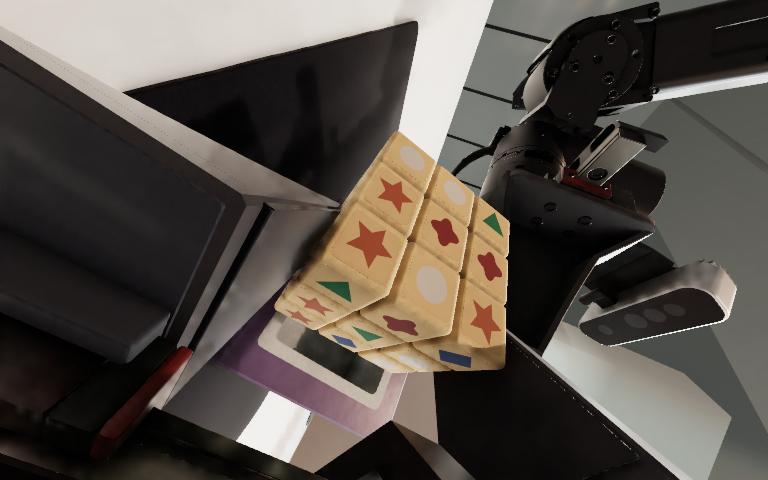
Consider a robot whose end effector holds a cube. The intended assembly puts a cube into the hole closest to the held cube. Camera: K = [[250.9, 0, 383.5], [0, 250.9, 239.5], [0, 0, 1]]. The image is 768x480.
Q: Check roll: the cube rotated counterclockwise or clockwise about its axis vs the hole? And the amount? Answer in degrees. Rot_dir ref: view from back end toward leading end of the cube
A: 1.6° counterclockwise

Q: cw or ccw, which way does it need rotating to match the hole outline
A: cw

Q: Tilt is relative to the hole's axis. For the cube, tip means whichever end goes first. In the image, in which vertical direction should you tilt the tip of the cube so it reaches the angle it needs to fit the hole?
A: Up

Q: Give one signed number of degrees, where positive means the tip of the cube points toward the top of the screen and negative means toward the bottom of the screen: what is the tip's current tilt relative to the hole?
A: -8.9

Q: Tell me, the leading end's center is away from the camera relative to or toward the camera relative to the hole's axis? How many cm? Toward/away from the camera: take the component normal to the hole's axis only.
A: 0.48 cm toward

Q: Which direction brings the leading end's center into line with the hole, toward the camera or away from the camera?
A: away

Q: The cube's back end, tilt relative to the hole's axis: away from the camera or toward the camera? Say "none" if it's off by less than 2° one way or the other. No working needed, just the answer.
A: toward

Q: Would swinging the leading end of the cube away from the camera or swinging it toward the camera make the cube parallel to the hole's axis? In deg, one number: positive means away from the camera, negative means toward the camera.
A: -3.6
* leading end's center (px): (361, 285)
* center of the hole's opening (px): (356, 312)
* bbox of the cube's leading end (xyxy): [272, 211, 422, 373]
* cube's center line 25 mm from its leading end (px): (388, 267)
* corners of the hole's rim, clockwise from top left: (341, 236), (413, 295), (374, 397), (272, 337)
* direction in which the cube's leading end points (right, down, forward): [-0.50, 0.41, 0.76]
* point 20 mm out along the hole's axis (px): (378, 310)
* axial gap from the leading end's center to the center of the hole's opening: 1.68 cm
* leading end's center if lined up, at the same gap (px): (374, 310)
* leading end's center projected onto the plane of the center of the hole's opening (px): (345, 289)
